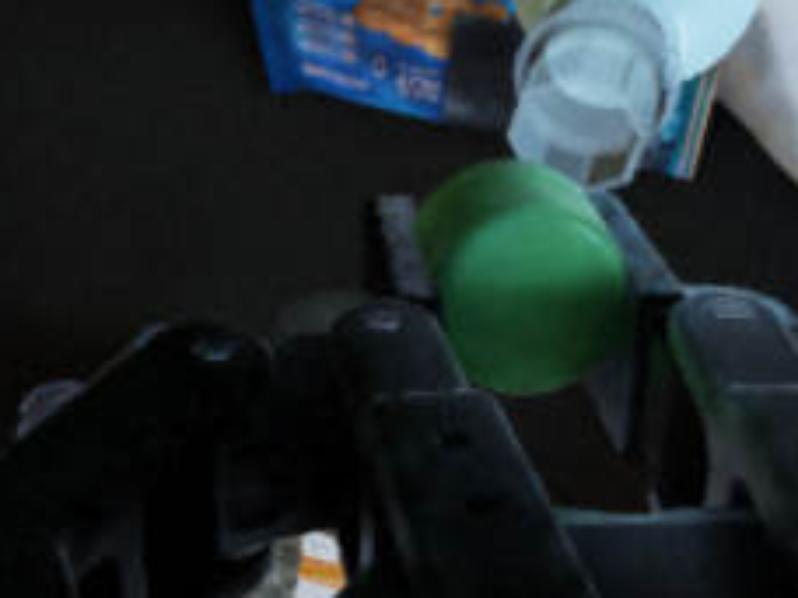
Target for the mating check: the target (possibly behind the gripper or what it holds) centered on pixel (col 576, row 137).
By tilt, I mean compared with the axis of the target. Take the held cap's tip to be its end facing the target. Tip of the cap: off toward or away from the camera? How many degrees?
Away, 17°
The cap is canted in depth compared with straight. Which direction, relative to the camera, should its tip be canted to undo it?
Toward the camera
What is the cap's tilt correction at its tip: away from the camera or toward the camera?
The tip needs 17° toward the camera.
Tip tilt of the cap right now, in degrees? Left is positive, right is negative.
+18°
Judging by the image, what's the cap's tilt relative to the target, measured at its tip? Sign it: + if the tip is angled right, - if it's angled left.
-18°
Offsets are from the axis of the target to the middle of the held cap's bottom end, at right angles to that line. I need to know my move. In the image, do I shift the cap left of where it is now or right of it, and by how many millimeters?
Right of it, 4 mm
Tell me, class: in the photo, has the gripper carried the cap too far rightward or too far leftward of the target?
It has carried it too far leftward.
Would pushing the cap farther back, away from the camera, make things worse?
Yes
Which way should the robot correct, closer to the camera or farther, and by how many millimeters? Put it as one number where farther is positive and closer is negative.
-6 mm
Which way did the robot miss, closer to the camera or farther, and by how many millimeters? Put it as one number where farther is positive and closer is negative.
+6 mm
